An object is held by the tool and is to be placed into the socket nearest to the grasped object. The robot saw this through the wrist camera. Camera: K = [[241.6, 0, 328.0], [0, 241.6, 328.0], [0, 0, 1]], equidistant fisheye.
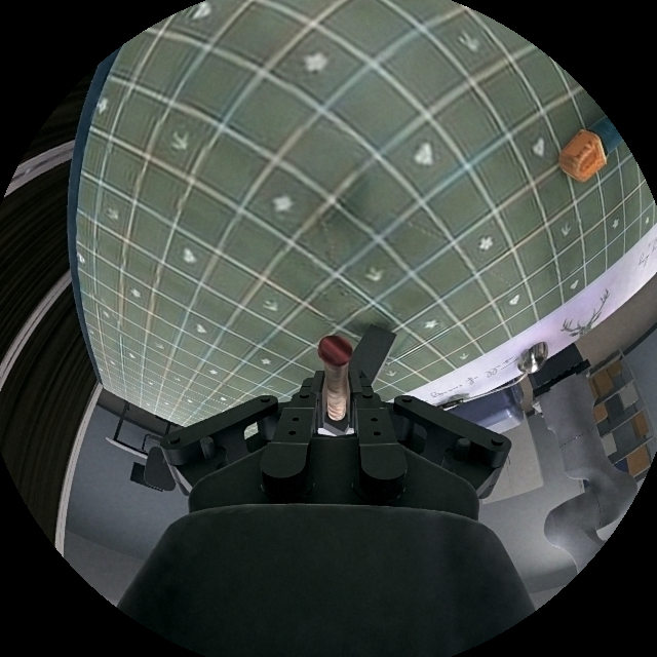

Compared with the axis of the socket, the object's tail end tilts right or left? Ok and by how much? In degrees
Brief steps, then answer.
Leading end at (336, 413)
50 mm back along its center line: (336, 380)
If it were straight, that would be at (338, 383)
The difference has a component of 1.7 px left
At about 1.61 px/mm, that's 1.7 / 1.61 = 1.1 mm
Its tail end leans asin(1.1 / 50) = 1° that way, so its leading end points right
So: left, 1°

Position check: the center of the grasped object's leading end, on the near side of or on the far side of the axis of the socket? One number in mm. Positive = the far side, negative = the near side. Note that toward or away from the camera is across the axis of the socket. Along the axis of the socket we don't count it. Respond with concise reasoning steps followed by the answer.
Leading end at (336, 413), socket at (336, 410)
Gap along the axis ≈ 8.4 mm
Pushed straight in, it lands at (336, 416)
Its miss has a component of 5.9 px to the near side
Scale that way ≈ 1.1 px/mm
Offset = 5.9 / 1.1 = 5.4 mm
So: -5.4

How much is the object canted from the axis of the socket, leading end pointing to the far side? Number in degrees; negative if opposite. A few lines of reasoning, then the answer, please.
If it were straight, the object would be seen about 22° from end-on
It's seen about 24° from end-on
Its tail end leans 24 - 22 = 2° to the far side, so its leading end points to the near side
So: -2
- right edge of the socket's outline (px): (347, 411)
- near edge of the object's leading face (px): (336, 420)
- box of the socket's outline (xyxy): [325, 401, 347, 420]
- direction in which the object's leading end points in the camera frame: [0.03, 0.70, 0.71]
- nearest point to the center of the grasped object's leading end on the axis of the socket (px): (336, 406)
